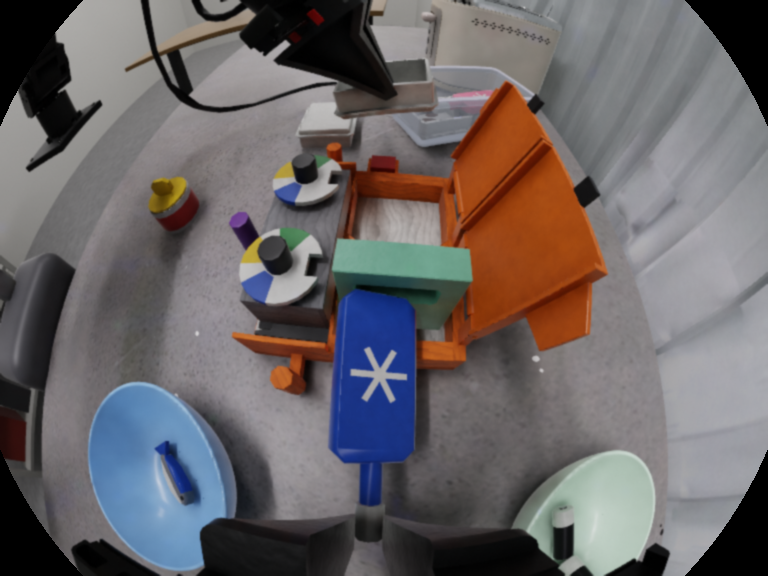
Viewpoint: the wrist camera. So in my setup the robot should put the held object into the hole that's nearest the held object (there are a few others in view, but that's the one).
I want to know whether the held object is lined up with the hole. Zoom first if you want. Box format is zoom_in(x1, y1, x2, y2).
zoom_in(200, 146, 630, 576)
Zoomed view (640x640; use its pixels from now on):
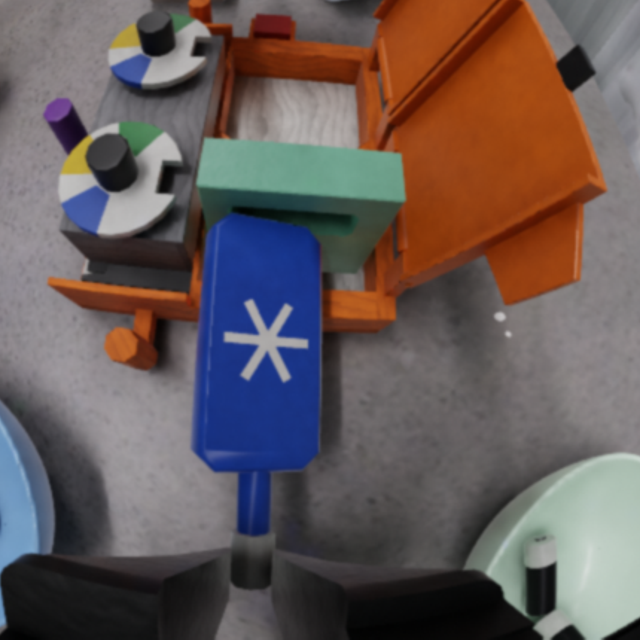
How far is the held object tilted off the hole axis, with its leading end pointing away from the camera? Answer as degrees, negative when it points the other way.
-1
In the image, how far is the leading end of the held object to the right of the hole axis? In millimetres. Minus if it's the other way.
-9.5
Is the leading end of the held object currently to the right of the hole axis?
No
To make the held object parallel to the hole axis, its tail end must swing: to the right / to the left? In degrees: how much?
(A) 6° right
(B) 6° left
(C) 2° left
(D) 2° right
C
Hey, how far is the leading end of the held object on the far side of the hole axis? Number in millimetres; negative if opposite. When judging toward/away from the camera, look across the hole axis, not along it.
+0.4
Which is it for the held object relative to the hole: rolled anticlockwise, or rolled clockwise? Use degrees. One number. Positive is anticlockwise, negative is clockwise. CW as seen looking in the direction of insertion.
-20
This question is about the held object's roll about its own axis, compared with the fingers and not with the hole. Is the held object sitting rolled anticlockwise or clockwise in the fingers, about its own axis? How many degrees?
Clockwise, 19°
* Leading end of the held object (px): (265, 224)
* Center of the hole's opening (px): (292, 222)
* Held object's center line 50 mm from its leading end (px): (259, 367)
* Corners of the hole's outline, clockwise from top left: (227, 205), (360, 215), (350, 236), (230, 228)
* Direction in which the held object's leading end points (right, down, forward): [0.03, -0.91, 0.42]
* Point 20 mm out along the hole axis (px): (289, 275)
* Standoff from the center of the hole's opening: 1.3 mm
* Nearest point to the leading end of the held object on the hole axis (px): (292, 225)
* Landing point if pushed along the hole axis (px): (265, 220)
